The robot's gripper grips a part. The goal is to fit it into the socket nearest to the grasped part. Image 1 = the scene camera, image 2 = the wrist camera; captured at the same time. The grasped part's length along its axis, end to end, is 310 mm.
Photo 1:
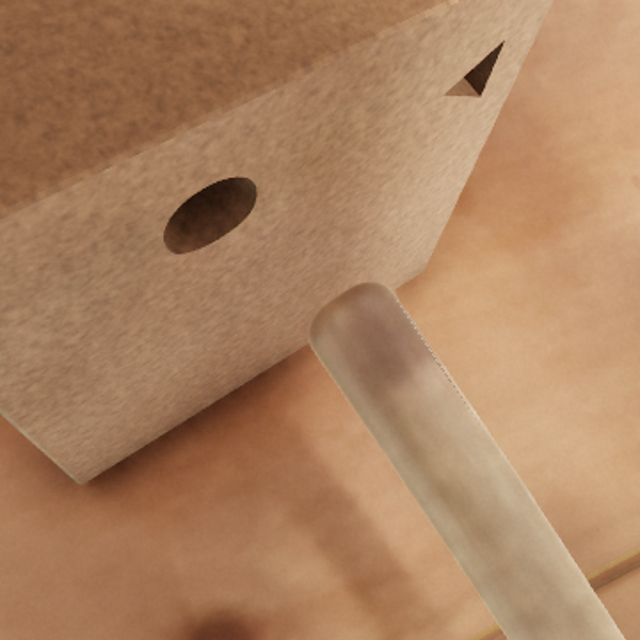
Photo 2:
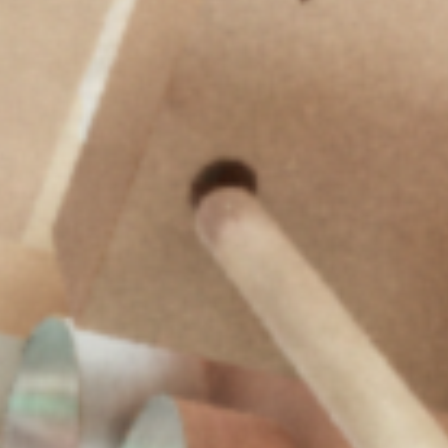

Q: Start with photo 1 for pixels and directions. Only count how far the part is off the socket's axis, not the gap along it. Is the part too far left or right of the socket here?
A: right
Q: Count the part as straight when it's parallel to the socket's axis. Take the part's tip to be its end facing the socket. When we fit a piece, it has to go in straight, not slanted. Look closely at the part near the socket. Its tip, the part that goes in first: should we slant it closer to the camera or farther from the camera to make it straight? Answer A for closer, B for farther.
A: B
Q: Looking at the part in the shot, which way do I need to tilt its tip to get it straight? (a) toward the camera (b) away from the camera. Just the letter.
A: b
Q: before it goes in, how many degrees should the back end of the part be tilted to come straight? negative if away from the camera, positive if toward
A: +10°
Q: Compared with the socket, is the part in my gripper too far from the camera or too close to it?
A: It's too close to the camera.
